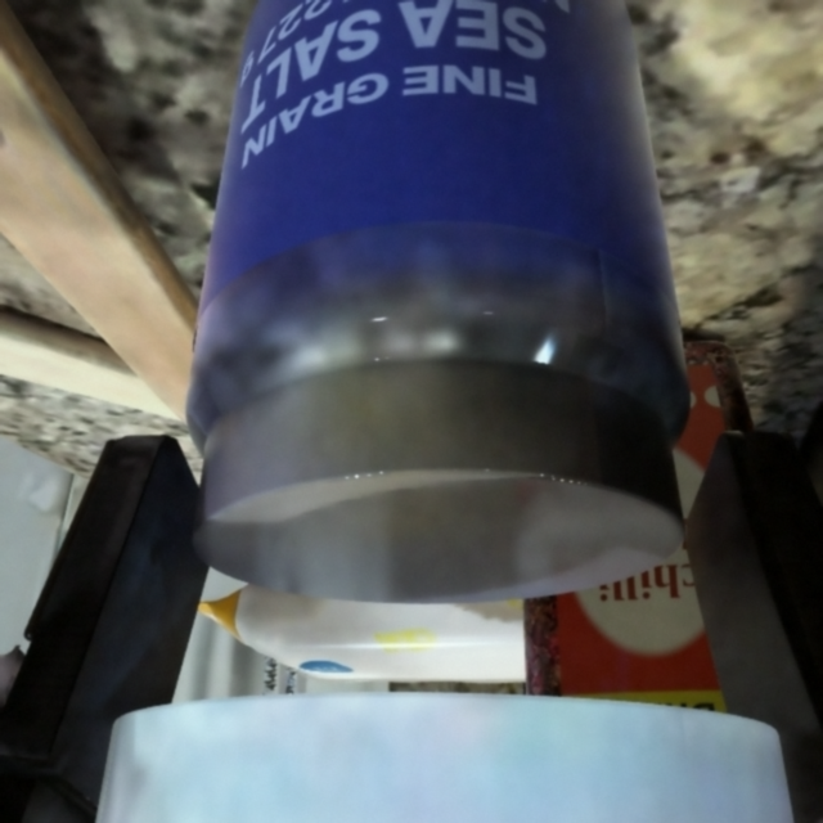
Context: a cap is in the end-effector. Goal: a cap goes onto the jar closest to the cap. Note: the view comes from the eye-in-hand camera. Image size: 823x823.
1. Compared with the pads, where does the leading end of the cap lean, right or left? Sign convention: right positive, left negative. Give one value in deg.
0
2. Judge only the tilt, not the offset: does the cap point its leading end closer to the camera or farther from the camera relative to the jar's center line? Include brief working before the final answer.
If it were straight, the cap would be seen about 88° from end-on
It's seen about 85° from end-on
Its back end leans 88 - 85 = 3° closer to the camera, so its leading end points farther from the camera
Answer: Farther
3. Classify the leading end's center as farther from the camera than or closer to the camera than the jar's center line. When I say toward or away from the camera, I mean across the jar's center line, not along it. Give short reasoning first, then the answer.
Leading end at (439, 734), jar at (436, 560)
Gap along the axis ≈ 19.6 mm
Pushed straight on, it lands at (436, 554)
Its miss has a component of 6.2 px closer to the camera
Scale that way ≈ 2.11 px/mm
Offset = 6.2 / 2.11 = 2.9 mm
Answer: Closer
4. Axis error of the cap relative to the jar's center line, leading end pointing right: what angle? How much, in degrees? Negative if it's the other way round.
+1
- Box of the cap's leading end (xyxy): [115, 688, 777, 756]
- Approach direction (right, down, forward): [0.00, -0.90, 0.44]
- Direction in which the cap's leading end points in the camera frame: [0.02, -0.87, 0.49]
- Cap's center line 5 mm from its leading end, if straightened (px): (440, 787)
